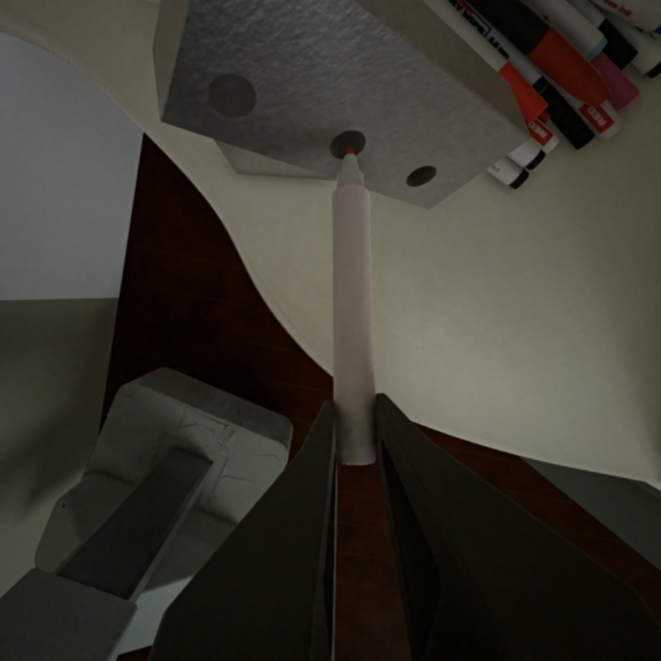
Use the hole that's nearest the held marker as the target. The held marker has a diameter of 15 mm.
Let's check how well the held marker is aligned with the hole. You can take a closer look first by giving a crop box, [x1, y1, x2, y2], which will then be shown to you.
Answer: [230, 70, 430, 270]
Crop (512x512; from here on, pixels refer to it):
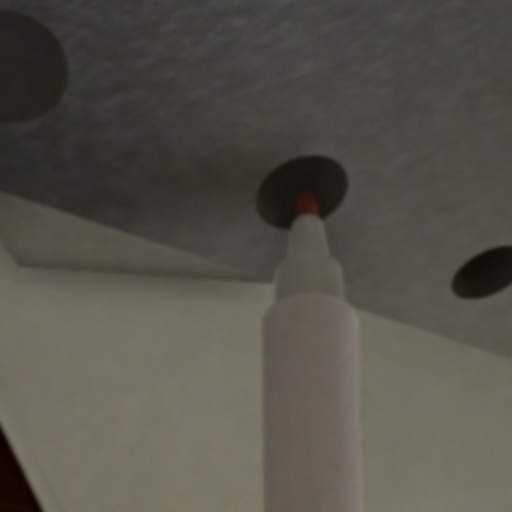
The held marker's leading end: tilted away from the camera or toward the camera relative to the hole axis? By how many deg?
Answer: Away, 3°
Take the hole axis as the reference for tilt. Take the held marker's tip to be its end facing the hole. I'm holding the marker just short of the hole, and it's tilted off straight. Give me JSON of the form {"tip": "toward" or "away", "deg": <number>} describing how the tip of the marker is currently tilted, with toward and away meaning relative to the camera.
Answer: {"tip": "away", "deg": 3}
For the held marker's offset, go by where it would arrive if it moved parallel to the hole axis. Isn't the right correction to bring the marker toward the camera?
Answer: No
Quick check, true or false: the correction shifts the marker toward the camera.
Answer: False
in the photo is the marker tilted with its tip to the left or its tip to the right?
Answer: right
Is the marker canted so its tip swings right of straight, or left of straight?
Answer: Right
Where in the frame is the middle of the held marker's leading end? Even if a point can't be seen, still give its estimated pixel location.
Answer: x=306, y=194
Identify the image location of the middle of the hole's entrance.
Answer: x=301, y=194
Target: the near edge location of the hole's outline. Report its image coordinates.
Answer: x=292, y=159
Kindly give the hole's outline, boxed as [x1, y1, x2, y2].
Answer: [255, 155, 348, 229]
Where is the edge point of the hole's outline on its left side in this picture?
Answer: x=256, y=210
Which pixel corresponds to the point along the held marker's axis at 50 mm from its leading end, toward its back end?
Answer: x=312, y=481
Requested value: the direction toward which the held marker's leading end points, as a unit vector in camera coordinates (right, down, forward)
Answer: [0.00, -0.98, 0.22]
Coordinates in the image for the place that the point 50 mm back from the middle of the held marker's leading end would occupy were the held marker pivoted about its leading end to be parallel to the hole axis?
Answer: x=377, y=475
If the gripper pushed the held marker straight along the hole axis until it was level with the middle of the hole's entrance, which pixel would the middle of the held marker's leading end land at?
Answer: x=302, y=178
